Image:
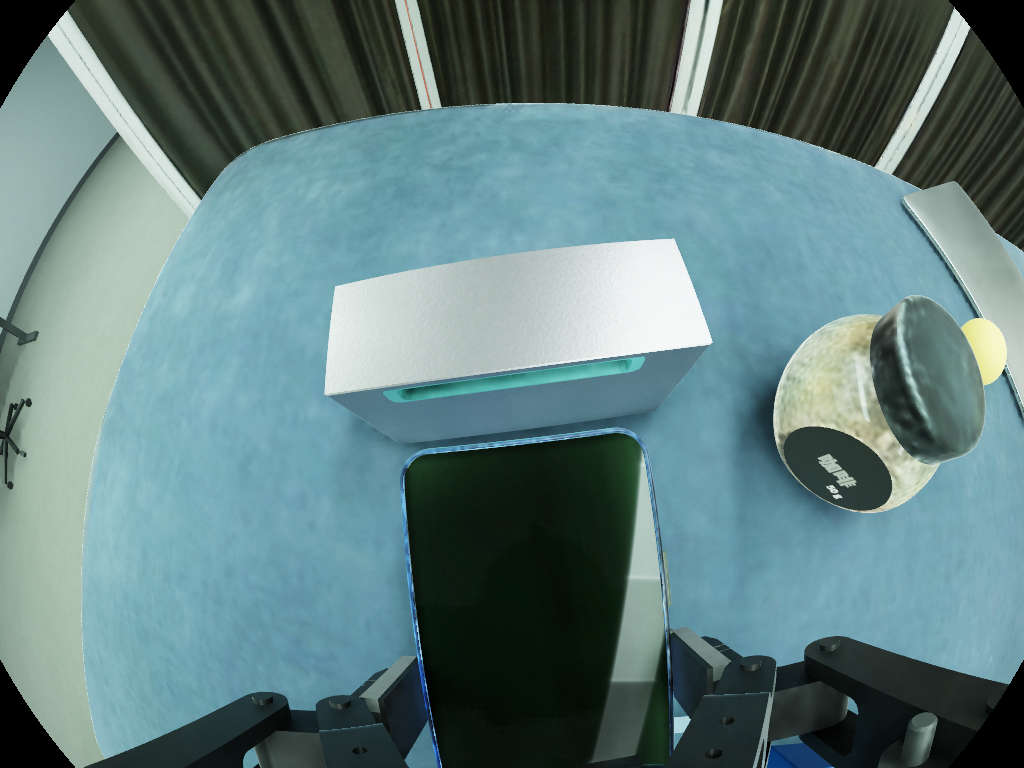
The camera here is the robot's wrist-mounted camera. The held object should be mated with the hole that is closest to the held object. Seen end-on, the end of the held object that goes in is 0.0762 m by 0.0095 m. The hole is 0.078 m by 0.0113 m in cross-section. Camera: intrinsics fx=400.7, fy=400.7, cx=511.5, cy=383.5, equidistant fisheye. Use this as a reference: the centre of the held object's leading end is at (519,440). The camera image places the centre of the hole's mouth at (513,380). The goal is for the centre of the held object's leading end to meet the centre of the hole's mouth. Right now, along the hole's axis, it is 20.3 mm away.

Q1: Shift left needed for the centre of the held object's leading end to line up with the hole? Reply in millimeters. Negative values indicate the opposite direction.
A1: -0.4
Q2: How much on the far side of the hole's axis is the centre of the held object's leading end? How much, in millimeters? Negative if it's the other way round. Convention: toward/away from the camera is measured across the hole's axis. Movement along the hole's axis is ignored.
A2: -2.0
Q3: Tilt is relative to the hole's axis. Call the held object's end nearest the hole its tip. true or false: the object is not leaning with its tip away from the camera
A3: true
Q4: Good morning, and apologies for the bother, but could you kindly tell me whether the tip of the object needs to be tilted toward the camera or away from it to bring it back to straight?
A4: Away
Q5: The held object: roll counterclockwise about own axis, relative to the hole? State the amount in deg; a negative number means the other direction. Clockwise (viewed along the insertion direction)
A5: -0.6
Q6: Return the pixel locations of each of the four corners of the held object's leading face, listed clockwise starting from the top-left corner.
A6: (410,448), (628,423), (622,429), (419,453)
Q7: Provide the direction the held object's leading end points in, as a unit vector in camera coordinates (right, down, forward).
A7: [-0.10, -0.94, 0.33]
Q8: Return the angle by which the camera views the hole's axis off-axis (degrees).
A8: 68.6
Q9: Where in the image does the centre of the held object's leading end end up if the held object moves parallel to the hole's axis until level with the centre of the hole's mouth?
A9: (512,378)
